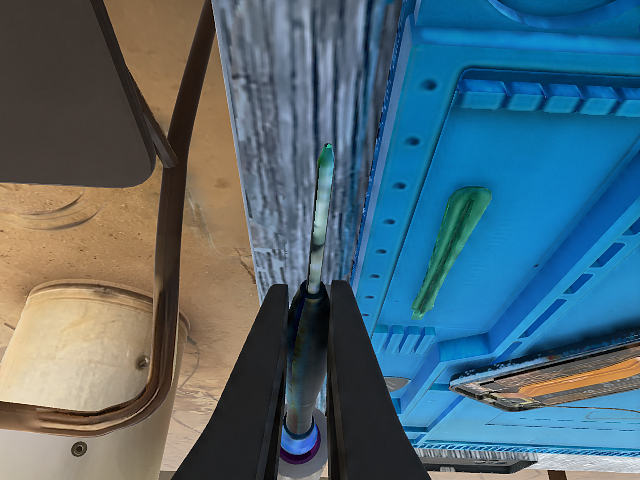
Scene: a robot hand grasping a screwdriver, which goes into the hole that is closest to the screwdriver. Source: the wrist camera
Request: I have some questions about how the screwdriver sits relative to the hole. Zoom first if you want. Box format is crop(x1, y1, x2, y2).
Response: crop(230, 370, 340, 480)
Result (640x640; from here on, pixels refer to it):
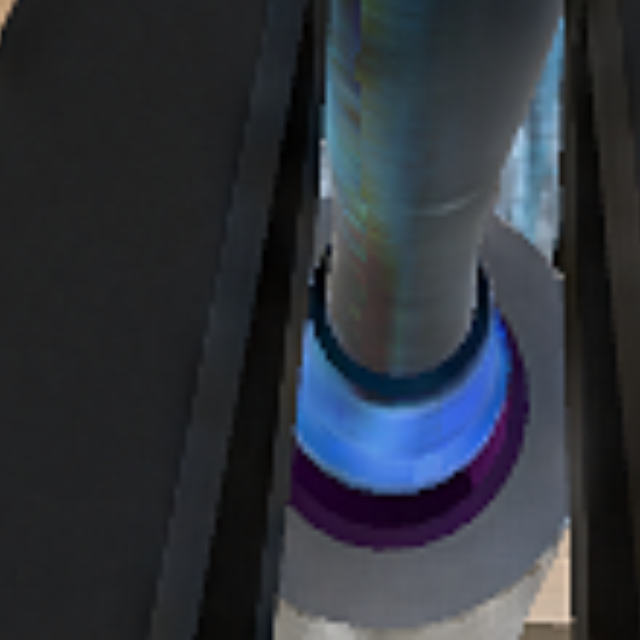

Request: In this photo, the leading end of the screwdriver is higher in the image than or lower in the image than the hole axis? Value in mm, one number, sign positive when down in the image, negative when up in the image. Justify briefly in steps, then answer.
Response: Leading end at (392, 376), hole at (390, 398)
Gap along the axis ≈ 7.6 mm
Pushed straight in, it lands at (389, 404)
Its miss has a component of 5.5 px down in the image
Scale that way ≈ 18.33 px/mm
Offset = 5.5 / 18.33 = 0.3 mm
=> 0.3

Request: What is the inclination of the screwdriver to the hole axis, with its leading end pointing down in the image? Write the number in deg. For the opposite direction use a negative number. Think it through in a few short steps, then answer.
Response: Leading end at (392, 376)
30 mm back along its center line: (414, 173)
If it were straight, that would be at (407, 239)
The difference has a component of 66.7 px up in the image
At about 21.81 px/mm, that's 66.7 / 21.81 = 3.1 mm
Its back end leans asin(3.1 / 30) = 6° that way, so its leading end points down in the image
=> 6
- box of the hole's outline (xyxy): [271, 274, 509, 528]
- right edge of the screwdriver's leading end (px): (506, 378)
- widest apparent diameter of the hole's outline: 255 px
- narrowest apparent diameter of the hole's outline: 237 px
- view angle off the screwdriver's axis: 17 degrees
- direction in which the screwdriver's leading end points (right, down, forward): [-0.07, 0.64, 0.77]
